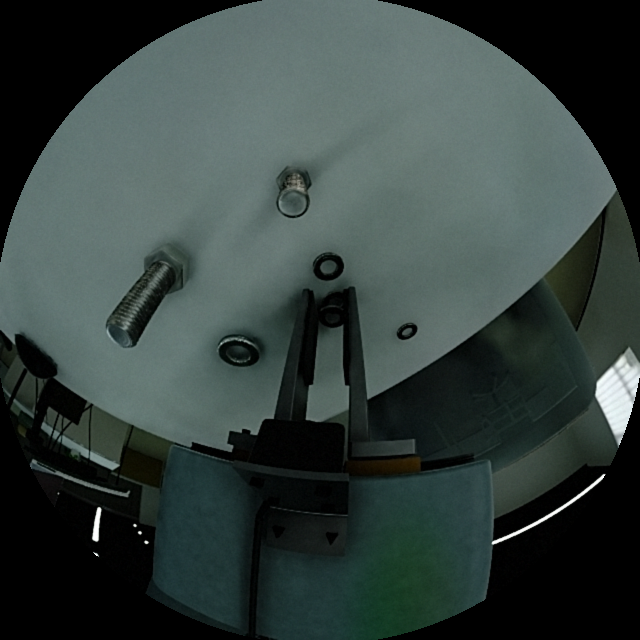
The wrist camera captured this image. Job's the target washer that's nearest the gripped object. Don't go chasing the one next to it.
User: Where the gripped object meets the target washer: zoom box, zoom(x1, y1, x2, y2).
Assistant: zoom(280, 260, 380, 360)
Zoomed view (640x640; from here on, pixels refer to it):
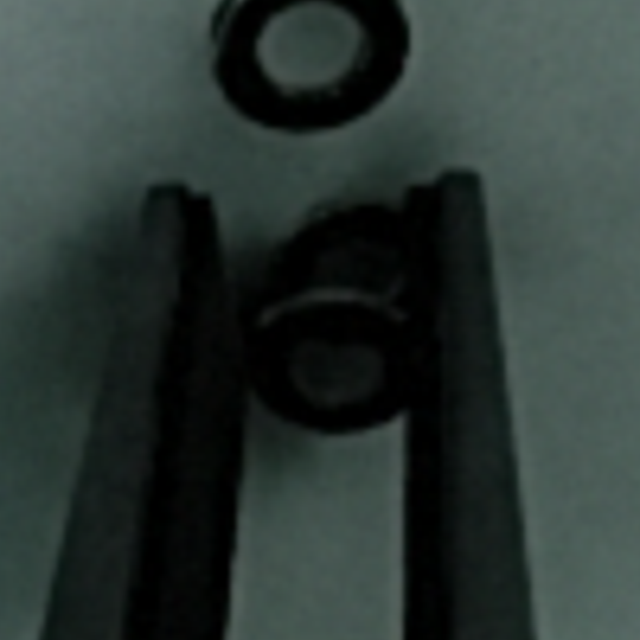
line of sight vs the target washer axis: 39 degrees
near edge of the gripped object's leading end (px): (319, 288)
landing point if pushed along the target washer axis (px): (330, 332)
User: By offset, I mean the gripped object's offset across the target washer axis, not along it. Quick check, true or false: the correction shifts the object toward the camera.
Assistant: True
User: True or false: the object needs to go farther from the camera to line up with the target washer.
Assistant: False
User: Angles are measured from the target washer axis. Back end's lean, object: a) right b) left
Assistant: b
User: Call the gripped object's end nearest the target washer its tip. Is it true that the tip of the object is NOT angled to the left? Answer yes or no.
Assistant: yes
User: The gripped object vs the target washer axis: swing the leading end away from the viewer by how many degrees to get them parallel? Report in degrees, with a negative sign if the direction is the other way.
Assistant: -3
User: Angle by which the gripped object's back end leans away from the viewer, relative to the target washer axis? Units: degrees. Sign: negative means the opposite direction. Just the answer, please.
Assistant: -3
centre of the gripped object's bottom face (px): (335, 358)
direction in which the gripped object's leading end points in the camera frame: [0.09, -0.66, 0.74]
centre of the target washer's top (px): (358, 277)
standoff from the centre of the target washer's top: 4.3 mm
